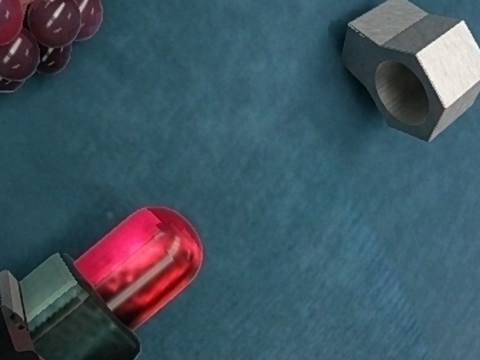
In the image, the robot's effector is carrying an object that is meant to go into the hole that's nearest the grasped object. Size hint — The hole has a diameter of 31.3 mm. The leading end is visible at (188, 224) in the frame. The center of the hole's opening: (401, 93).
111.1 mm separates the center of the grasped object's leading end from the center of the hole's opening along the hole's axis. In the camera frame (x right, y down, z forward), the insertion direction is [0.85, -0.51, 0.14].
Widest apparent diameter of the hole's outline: 72 px
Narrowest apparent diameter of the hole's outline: 43 px
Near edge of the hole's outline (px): (419, 80)
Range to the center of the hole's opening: 23.0 cm
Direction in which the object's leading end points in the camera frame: [0.76, -0.63, 0.16]
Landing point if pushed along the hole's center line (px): (404, 77)
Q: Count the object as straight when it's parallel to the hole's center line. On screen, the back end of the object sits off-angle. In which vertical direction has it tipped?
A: Down
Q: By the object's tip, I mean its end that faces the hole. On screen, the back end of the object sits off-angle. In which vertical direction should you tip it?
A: Up
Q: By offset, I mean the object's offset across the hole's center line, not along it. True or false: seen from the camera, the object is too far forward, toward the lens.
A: True
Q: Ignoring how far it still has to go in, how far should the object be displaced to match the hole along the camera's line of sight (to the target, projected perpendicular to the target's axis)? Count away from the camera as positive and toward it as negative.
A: +8 mm
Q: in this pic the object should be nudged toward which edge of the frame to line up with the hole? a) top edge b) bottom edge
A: b
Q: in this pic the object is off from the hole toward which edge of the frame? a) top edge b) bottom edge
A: a
